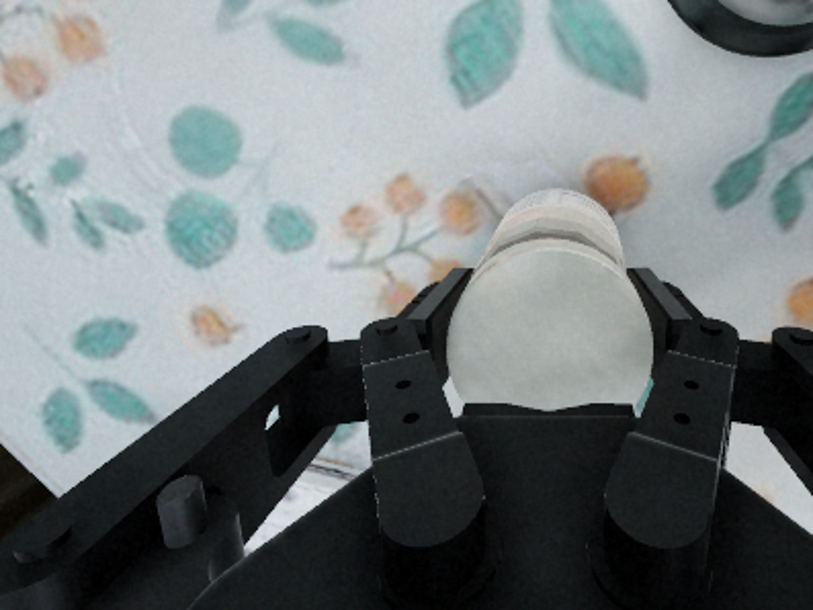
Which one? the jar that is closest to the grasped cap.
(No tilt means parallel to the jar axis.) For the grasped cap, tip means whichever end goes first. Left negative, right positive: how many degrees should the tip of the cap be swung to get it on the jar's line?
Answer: 2°
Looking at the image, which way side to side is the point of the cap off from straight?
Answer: Left
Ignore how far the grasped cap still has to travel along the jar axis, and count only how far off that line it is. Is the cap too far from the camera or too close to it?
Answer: Too far from the camera, by 6 mm.
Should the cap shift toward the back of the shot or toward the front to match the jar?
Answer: Toward the front
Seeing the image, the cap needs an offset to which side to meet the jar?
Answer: The left
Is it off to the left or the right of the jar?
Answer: right
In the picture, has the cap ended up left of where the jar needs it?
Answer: No
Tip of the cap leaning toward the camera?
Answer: No
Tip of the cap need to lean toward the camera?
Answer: Yes
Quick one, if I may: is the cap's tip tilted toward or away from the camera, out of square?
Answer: Away
